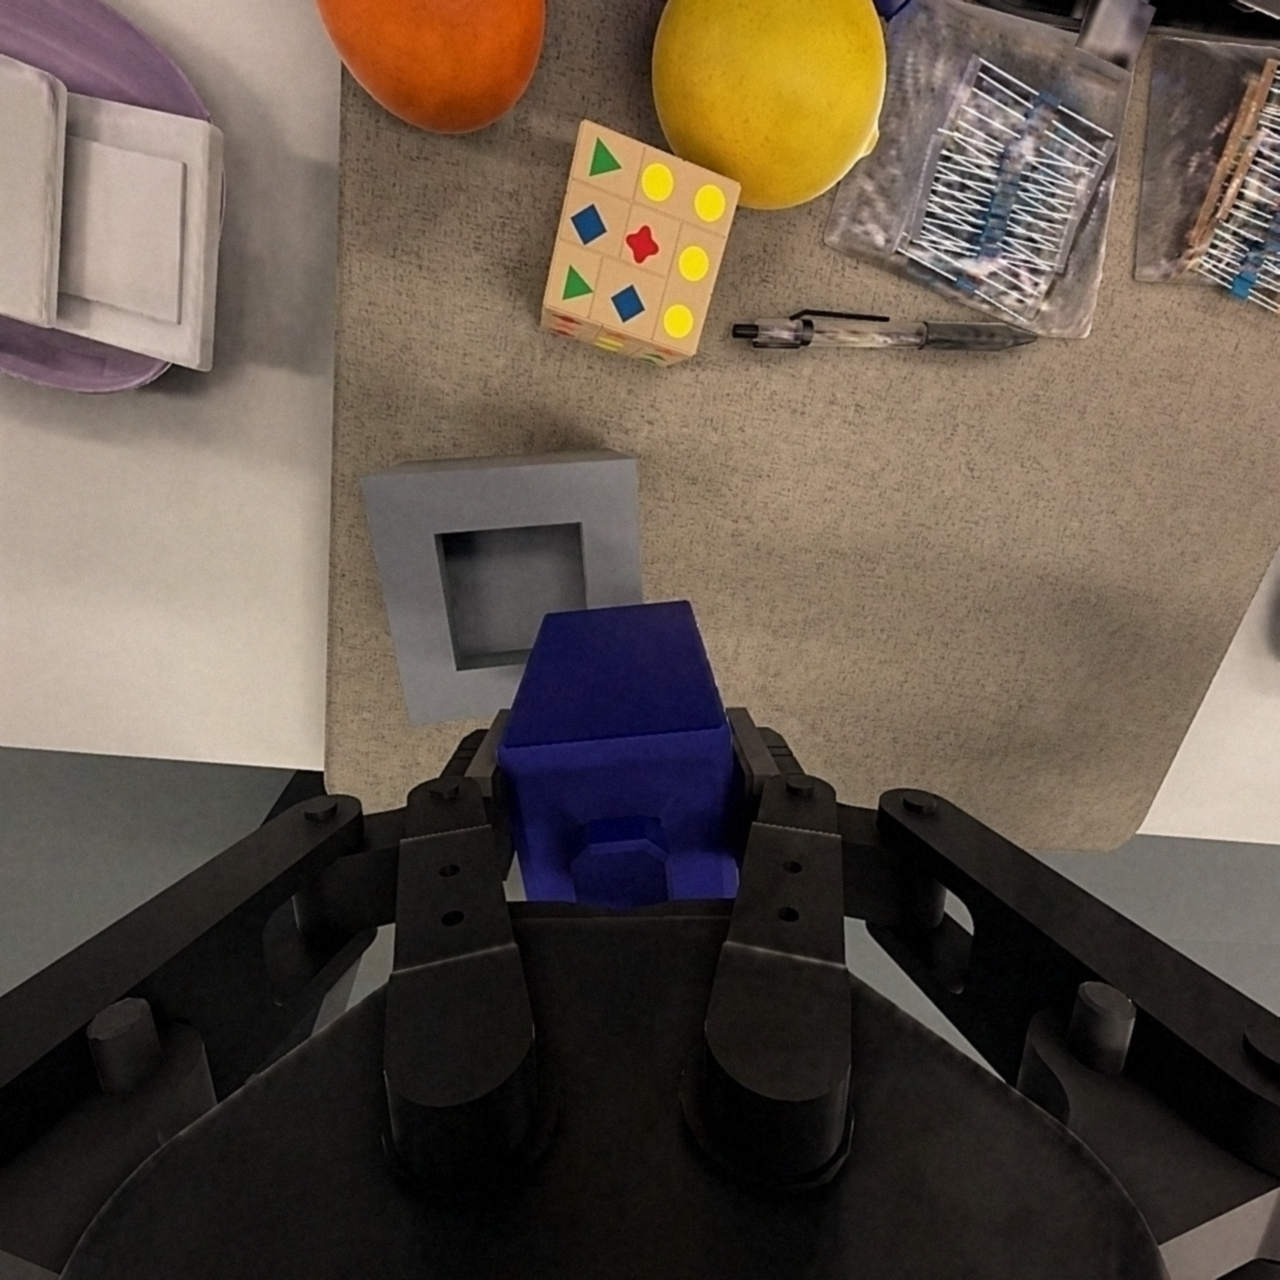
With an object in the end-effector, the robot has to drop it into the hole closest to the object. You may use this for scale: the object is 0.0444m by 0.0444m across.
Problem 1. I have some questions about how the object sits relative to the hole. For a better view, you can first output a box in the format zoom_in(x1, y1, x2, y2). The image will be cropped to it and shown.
zoom_in(310, 350, 940, 980)
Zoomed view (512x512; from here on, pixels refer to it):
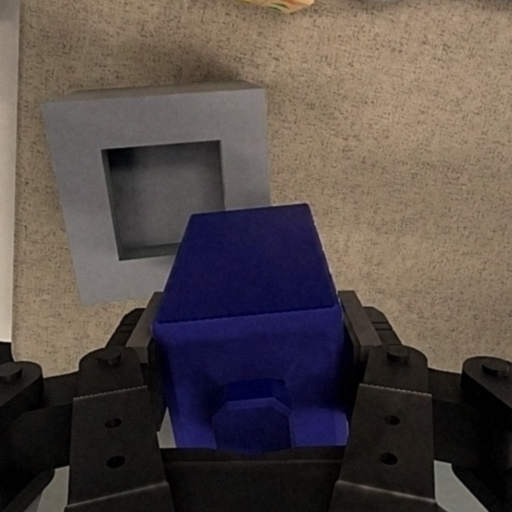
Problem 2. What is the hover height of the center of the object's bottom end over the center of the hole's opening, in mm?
35
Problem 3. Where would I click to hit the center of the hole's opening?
(168, 201)
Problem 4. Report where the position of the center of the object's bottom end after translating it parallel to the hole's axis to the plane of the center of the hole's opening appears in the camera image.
(244, 232)
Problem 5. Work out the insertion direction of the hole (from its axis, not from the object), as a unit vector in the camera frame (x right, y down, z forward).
[-0.16, -0.33, 0.93]
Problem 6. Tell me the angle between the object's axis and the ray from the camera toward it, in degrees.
24
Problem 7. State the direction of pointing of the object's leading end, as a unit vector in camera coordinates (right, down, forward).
[-0.02, -0.36, 0.93]
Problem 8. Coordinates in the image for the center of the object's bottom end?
(255, 262)
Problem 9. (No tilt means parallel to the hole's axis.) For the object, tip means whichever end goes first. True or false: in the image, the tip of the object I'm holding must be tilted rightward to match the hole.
False
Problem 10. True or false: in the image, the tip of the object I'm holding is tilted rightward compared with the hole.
True
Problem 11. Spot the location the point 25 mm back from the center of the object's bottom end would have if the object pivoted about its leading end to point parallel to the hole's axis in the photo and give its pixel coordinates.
(265, 290)
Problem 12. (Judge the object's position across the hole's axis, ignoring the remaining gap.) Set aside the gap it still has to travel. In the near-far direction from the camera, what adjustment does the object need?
Move it nearer the camera.
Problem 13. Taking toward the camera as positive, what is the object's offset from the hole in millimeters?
-20 mm
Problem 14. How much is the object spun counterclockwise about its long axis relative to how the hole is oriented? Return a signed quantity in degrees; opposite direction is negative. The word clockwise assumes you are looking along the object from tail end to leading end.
2
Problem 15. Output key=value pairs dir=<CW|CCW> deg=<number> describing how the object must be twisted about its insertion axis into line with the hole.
dir=CW deg=2
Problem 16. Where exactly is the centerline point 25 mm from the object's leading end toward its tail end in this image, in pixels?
(255, 292)
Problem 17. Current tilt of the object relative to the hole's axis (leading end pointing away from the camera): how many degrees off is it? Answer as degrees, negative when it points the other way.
-1
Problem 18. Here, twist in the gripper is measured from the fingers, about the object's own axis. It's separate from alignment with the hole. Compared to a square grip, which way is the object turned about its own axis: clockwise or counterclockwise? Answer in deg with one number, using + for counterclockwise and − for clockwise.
6
